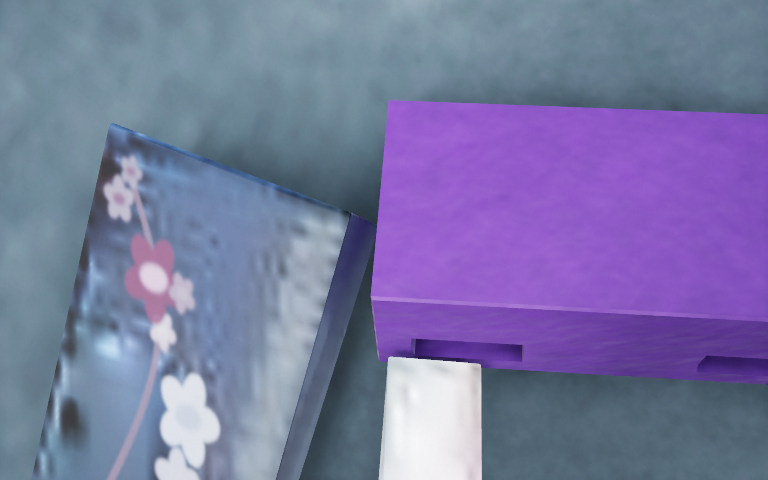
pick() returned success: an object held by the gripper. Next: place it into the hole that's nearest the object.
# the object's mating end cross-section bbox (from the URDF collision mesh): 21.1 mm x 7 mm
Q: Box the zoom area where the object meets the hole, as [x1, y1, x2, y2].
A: [240, 170, 550, 480]
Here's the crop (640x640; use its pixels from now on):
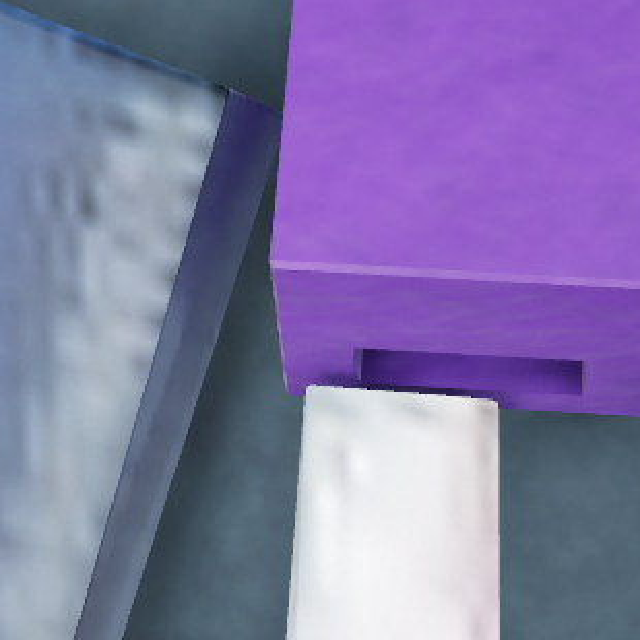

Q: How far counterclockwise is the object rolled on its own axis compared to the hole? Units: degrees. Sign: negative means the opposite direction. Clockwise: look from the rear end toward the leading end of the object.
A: -7

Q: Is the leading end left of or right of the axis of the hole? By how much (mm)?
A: Left, 6.9 mm

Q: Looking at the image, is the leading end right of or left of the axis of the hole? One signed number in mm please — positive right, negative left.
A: -6.9

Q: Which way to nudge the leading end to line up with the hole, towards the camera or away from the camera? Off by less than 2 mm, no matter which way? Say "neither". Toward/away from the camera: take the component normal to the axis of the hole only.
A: Towards

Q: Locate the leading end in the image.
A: x=400, y=403

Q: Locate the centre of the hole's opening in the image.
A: x=469, y=372

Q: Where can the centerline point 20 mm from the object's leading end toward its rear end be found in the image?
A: x=393, y=596

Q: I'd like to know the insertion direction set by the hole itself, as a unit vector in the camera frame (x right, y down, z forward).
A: [0.08, -0.88, 0.48]

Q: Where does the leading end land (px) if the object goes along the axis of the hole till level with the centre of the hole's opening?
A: x=401, y=388
